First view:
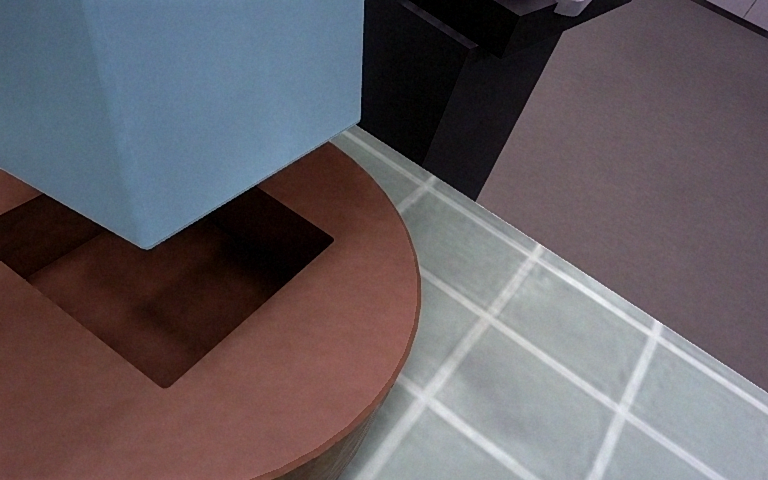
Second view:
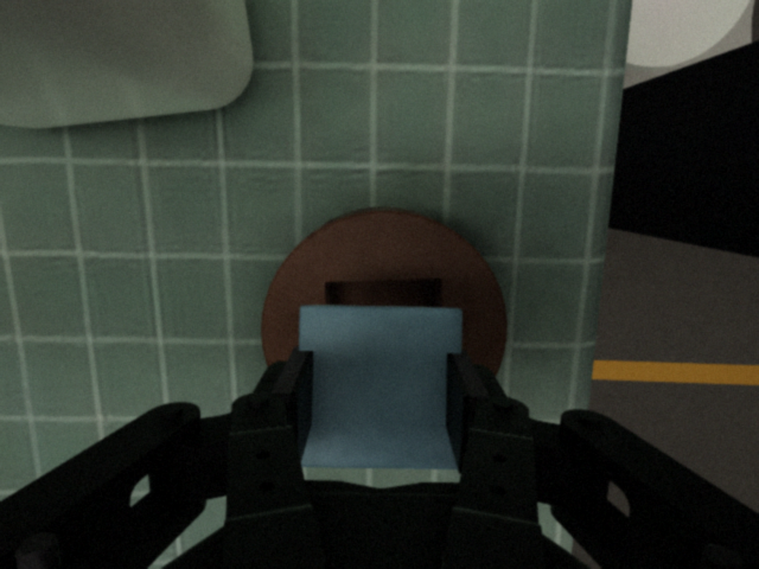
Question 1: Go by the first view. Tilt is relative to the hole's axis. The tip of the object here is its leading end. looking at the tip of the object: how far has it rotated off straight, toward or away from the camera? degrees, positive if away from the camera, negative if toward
-10°
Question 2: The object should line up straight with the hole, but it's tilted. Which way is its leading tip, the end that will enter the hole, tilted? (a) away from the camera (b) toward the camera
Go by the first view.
b
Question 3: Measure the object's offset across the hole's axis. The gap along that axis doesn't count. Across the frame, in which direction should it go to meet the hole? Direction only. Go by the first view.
right
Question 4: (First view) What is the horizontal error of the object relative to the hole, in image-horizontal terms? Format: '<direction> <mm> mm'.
left 0.8 mm
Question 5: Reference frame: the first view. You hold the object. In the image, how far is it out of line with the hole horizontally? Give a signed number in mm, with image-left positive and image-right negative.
+0.8 mm
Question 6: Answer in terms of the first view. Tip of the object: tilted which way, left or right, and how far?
11° to the right
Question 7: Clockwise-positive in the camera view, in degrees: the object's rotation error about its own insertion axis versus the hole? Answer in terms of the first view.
3°
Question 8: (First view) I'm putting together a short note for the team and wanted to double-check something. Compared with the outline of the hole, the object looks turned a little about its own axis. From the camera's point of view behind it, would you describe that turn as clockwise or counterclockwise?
Clockwise
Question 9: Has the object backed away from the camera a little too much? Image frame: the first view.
No
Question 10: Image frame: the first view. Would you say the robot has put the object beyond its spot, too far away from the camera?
No
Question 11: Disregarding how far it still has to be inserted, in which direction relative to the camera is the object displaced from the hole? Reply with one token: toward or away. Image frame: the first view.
toward
